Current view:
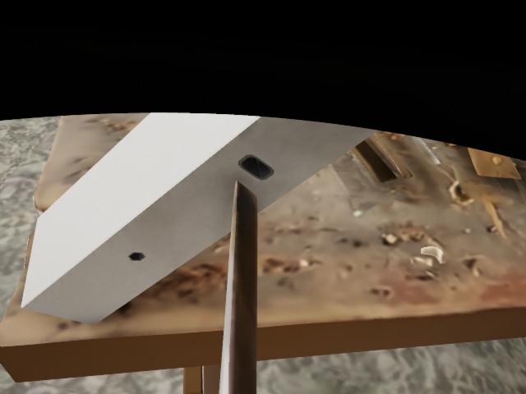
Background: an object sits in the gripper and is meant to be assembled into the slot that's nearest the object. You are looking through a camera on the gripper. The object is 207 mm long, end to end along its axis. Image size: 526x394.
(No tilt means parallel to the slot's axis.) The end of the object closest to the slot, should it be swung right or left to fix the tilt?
It should be swung left.

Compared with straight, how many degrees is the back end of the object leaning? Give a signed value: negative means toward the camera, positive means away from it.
-2°

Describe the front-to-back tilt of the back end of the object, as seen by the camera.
Leaning toward the camera

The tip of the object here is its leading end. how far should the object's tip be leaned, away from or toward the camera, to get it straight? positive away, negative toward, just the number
-2°

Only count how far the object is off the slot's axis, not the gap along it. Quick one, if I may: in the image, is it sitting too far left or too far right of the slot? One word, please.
left
